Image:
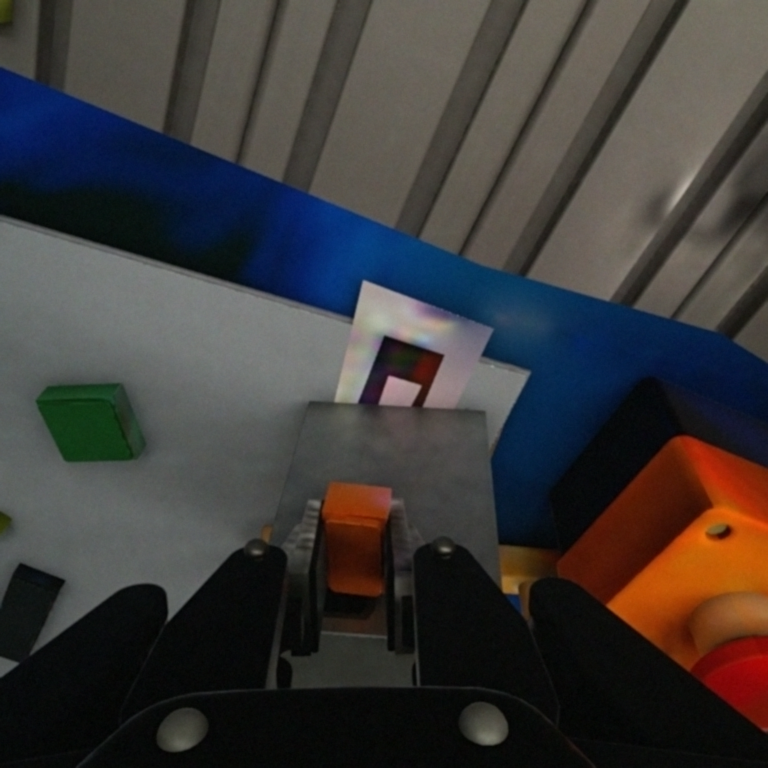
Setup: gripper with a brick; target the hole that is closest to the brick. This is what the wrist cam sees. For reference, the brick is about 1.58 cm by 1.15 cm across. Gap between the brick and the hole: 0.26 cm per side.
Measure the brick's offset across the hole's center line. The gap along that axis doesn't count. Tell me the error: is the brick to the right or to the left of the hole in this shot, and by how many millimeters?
To the right, 7 millimeters
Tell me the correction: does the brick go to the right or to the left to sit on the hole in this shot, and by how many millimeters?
To the left, 7 millimeters
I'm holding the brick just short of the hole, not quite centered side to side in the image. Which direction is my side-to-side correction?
Leftward.
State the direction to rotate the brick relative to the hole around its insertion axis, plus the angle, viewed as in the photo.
counterclockwise, 3°
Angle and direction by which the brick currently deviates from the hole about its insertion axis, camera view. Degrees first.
3° clockwise
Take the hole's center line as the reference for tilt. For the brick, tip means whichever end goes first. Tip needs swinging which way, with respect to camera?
Toward the camera.
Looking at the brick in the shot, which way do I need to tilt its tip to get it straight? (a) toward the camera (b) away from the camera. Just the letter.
a
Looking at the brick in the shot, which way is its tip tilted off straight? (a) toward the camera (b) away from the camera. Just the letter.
b
